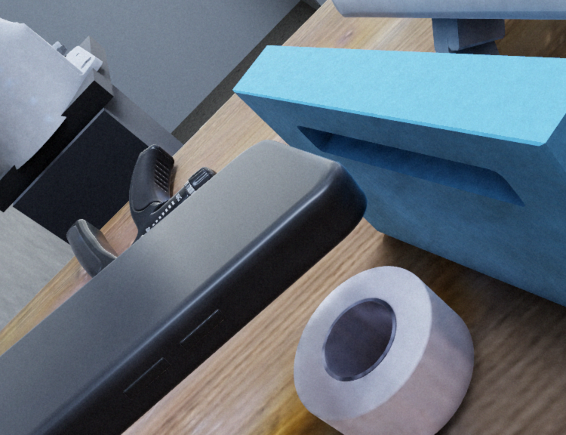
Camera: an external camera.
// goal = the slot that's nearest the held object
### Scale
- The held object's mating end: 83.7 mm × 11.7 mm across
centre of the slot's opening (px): [390, 159]
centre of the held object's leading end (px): [311, 162]
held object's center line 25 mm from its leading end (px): [238, 225]
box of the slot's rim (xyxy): [293, 124, 528, 208]
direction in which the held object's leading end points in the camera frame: [0.75, -0.65, 0.10]
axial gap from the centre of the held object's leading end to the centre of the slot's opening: 14.0 mm
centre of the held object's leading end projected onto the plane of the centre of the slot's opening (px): [342, 120]
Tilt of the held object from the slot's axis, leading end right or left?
right
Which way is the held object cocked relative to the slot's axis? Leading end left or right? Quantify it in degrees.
right, 12.9°
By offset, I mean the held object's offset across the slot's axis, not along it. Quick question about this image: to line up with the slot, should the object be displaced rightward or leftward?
It should be displaced rightward.
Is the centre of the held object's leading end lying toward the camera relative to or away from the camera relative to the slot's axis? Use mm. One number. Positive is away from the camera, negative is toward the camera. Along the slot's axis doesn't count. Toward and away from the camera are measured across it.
-2.7
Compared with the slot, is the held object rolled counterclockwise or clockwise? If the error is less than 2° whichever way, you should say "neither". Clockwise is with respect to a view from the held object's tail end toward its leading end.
counterclockwise
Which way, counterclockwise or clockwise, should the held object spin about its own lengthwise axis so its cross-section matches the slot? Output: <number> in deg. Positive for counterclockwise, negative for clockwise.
-13.1
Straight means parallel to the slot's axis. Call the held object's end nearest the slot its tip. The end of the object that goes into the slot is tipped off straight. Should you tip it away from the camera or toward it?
away
